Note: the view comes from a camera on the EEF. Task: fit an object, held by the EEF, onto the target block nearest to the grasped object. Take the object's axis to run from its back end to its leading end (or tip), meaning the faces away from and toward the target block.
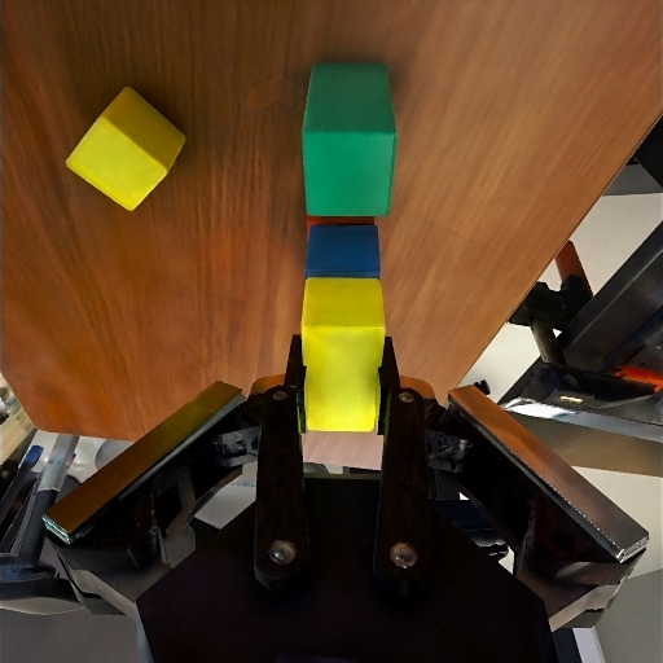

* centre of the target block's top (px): (341, 323)
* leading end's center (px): (341, 333)
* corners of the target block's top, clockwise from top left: (303, 269), (381, 270), (371, 366), (309, 365)
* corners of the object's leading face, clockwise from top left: (305, 275), (380, 276), (370, 380), (310, 379)
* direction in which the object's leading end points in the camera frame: [0.02, -0.68, 0.73]
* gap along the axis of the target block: 4.1 mm
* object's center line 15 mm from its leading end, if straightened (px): (341, 361)
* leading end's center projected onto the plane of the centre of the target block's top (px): (341, 326)
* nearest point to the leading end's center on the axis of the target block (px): (341, 331)
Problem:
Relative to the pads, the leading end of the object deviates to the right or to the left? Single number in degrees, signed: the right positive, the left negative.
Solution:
0
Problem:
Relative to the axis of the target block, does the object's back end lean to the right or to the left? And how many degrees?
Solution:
0°
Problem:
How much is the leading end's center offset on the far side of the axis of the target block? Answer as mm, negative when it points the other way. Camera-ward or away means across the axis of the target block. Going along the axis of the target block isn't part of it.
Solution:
1.7
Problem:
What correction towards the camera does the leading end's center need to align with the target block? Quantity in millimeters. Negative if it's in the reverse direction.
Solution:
1.7
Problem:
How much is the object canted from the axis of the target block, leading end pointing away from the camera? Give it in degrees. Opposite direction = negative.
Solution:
6
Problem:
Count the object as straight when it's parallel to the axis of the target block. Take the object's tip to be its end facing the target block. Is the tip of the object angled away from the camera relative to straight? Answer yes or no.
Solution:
yes
